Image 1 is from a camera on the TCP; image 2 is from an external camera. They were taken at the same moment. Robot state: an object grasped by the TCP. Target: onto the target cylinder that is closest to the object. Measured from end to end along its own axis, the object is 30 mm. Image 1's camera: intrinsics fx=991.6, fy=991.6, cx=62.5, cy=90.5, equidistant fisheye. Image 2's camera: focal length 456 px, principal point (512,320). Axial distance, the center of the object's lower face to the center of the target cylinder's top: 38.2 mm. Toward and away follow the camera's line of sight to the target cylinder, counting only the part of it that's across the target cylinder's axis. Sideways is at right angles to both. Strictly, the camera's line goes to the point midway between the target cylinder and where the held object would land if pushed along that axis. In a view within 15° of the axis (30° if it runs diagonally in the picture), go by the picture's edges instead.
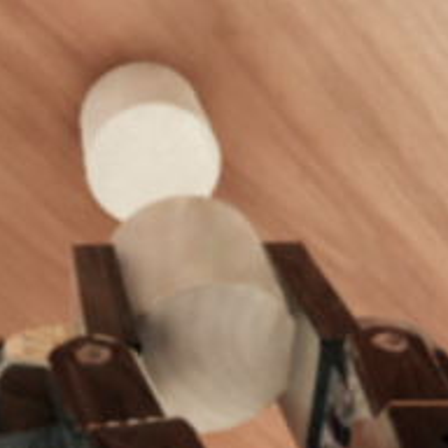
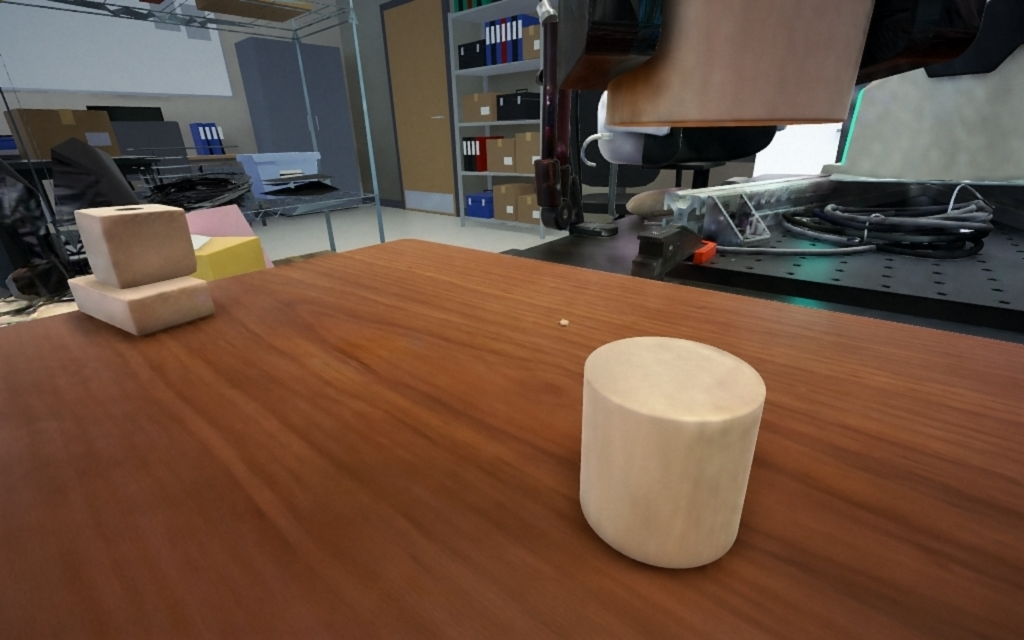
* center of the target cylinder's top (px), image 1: (154,167)
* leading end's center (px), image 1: (181,266)
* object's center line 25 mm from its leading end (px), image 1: (206,342)
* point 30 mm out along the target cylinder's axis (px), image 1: (171,231)
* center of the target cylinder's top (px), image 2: (670,370)
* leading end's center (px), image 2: (715,124)
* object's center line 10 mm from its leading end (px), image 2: (728,37)
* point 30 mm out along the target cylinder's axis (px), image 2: (691,186)
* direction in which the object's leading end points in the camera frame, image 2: [0.01, 0.93, 0.37]
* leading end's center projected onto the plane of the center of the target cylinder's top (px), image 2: (682,378)
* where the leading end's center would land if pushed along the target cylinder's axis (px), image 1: (157,179)
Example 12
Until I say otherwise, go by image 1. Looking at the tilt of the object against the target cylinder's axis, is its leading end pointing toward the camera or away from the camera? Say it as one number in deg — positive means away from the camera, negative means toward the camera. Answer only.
0
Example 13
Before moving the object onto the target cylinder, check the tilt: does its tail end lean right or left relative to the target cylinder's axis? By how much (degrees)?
right, 1 deg
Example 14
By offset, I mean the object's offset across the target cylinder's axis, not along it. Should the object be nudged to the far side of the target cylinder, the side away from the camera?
No
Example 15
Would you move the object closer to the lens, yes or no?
Yes
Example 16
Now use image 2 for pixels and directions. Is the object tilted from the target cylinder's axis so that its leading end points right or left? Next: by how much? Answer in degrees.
left, 1 deg
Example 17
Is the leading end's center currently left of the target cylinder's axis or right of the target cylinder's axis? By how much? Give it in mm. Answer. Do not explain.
right, 2.1 mm
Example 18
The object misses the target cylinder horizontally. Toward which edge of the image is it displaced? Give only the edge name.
right
